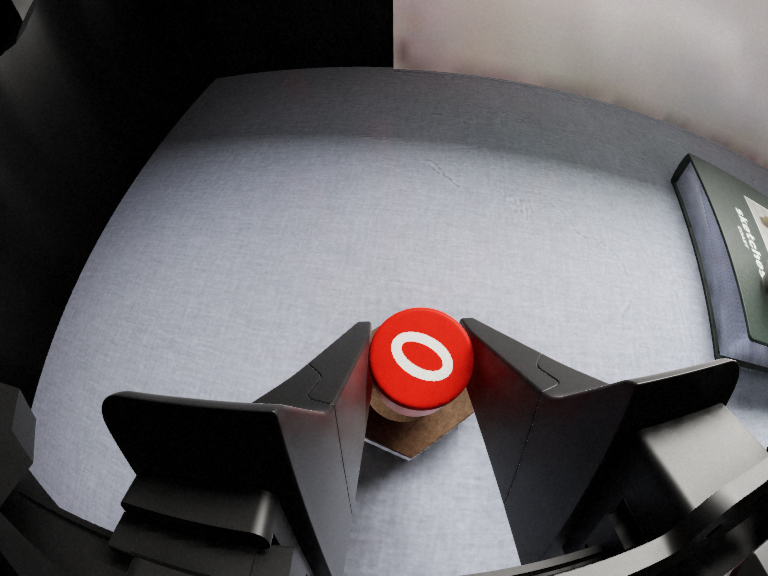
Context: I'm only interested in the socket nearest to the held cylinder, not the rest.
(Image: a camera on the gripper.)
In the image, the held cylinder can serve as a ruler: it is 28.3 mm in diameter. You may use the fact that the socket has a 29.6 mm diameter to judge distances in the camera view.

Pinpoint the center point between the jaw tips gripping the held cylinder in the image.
(410, 336)
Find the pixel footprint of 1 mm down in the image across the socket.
2.6
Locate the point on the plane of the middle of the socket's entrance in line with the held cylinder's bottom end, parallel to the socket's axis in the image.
(413, 384)
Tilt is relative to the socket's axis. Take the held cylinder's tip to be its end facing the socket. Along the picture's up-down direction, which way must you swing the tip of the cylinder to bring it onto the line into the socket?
Downward
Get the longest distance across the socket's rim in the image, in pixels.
80
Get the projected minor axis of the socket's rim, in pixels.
76
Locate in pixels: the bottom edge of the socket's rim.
(404, 422)
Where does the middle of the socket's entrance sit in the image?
(403, 382)
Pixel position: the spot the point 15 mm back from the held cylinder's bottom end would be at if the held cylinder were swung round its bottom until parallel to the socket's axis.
(418, 362)
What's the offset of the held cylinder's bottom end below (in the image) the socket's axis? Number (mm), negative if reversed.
0.6
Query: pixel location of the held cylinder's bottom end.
(415, 375)
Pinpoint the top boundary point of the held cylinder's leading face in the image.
(414, 336)
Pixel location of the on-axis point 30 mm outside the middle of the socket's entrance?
(406, 356)
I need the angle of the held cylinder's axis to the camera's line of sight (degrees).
11
